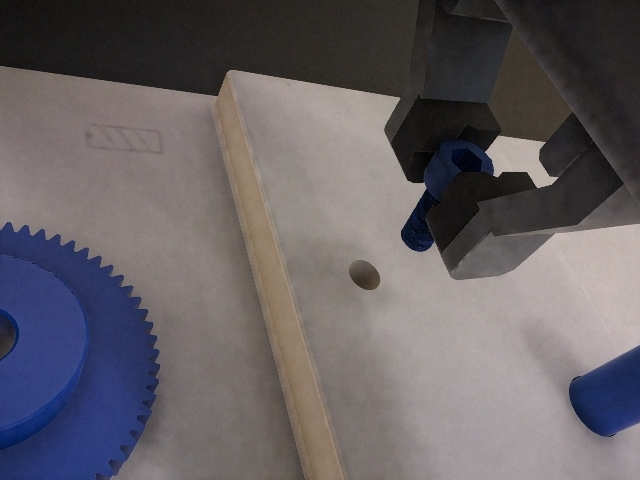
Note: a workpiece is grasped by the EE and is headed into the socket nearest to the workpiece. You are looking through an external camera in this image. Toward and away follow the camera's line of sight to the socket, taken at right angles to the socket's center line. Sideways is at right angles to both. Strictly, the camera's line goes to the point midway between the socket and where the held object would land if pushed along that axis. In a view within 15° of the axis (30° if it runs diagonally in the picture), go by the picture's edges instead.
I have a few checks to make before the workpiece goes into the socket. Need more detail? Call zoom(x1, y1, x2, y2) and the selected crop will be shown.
zoom(310, 150, 500, 340)
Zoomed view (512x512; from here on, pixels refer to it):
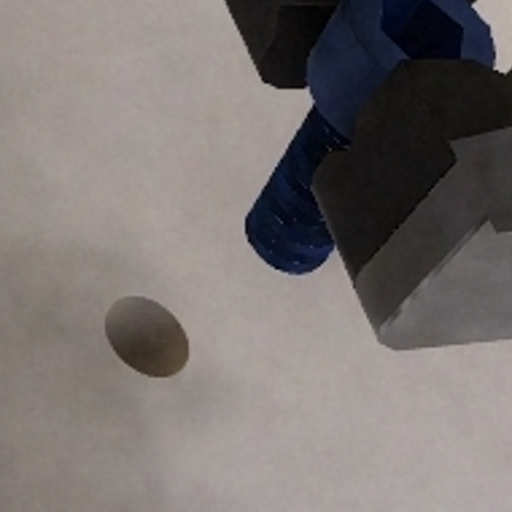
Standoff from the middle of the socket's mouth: 15 mm
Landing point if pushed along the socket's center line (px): [204, 325]
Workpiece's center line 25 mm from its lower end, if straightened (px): [449, 62]
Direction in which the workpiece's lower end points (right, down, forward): [-0.26, 0.56, 0.79]
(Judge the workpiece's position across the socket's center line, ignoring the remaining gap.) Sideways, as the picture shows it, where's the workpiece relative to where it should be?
Too far right
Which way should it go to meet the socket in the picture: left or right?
Left
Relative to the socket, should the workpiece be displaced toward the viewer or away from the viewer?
Toward the viewer
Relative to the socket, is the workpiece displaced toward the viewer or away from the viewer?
Away from the viewer
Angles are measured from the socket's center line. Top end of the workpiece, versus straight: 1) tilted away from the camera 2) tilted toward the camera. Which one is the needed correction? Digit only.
1
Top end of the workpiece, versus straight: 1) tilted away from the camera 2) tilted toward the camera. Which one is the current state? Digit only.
2
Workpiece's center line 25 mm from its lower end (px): [407, 61]
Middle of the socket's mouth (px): [147, 335]
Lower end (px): [284, 240]
